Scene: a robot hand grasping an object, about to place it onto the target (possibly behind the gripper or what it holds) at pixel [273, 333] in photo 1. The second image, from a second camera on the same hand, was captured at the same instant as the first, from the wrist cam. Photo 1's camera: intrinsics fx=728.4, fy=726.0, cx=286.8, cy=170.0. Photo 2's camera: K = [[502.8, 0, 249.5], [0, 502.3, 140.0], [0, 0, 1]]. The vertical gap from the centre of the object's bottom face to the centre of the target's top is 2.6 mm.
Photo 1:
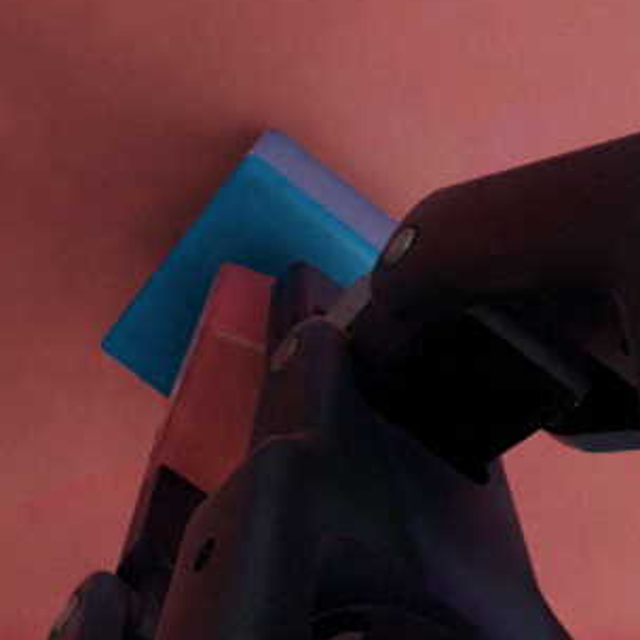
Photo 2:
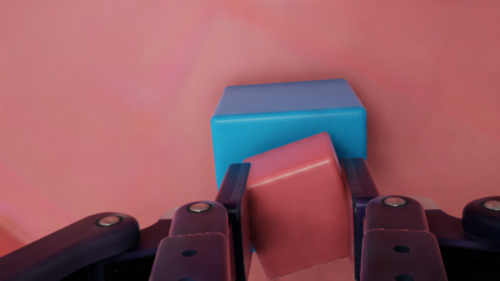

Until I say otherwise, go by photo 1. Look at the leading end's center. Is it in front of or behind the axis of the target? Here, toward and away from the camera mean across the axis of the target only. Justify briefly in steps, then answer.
Photo 1: leading end at (269, 352), target at (273, 333)
Photo 2: leading end at (298, 185), target at (291, 186)
Let g be the gap along the axis, d the offset away from photo 1's camera, and s the offset to the right in photo 1
s ≈ 0.1 mm
In photo 1 it looks 3.6 mm out along the axis: 0.39 g + 0.92 d = 3.6
In photo 2 it looks -0.1 mm out along the axis: 0.4 g - 0.38 d - 0.83 s = -0.1
Solving: g = 2.6 mm, d = 2.8 mm
=> behind
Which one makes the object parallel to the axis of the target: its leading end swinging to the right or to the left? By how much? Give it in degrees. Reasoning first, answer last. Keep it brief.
Leading end at (269, 352)
10 mm back along its center line: (268, 377)
If it were straight, that would be at (263, 376)
The difference has a component of 4.8 px to the right
At about 5.73 px/mm, that's 4.8 / 5.73 = 0.8 mm
Its rear end leans asin(0.8 / 10) = 5° that way, so its leading end points to the left
=> 5° right
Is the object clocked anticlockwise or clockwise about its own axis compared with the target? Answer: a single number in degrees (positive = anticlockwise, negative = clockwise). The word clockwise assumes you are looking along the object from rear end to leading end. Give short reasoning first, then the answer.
Across its leading end, its midline runs from (196, 326) to (341, 377)
Matched to the target, that would run from (207, 307) to (329, 396)
So it's rolled about 17° anticlockwise
=> +17
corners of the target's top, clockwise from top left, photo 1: (248, 152), (459, 316), (296, 499), (95, 348)
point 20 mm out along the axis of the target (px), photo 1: (261, 380)
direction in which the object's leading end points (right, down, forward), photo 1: [-0.01, -0.19, 0.98]
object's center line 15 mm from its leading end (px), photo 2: (298, 202)
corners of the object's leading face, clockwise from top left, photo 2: (240, 159), (327, 129), (356, 211), (272, 237)
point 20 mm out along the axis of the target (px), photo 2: (292, 213)
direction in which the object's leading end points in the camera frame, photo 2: [0.10, -0.25, 0.96]
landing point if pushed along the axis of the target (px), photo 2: (298, 182)
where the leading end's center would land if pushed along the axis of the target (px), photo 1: (270, 346)
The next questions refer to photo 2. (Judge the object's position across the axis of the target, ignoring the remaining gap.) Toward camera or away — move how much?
1.2 mm away from the camera.
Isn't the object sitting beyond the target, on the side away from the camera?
No
